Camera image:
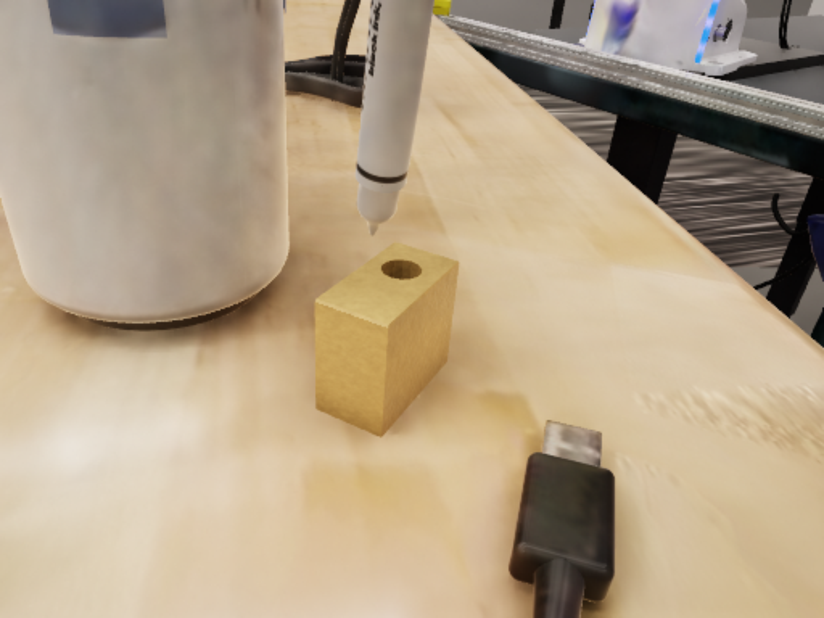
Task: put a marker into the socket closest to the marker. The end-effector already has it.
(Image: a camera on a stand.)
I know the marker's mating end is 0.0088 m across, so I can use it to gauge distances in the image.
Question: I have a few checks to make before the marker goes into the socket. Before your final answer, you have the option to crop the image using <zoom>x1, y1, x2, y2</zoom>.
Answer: <zoom>230, 30, 510, 310</zoom>
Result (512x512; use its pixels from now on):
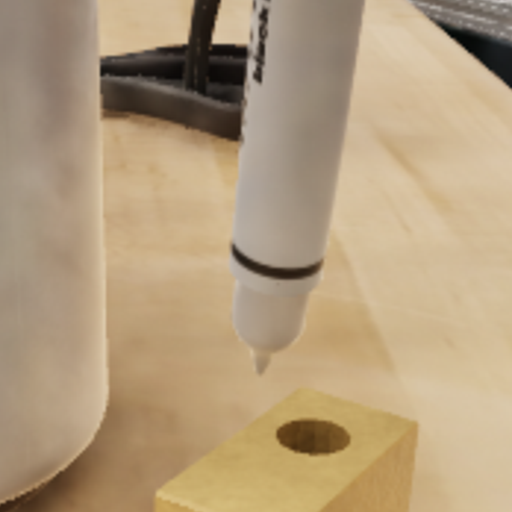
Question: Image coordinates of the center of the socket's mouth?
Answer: [313, 436]
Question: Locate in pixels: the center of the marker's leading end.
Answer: [259, 373]
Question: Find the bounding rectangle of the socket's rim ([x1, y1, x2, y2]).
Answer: [276, 418, 350, 455]
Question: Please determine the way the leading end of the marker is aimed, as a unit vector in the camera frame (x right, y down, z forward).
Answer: [-0.16, 0.70, 0.69]
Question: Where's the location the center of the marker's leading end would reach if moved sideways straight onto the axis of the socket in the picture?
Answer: [317, 378]
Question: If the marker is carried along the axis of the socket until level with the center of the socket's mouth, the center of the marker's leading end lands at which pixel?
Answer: [257, 431]
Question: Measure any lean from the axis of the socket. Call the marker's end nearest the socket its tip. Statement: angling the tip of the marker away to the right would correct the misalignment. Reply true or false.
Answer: true
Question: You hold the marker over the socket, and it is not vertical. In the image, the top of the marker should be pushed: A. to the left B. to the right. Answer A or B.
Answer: A
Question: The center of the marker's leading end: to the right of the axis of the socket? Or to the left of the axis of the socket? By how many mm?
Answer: 7.0 mm left
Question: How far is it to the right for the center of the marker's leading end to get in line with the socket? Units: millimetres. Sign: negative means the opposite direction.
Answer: +7.0
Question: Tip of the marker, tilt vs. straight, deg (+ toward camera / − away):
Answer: -13°
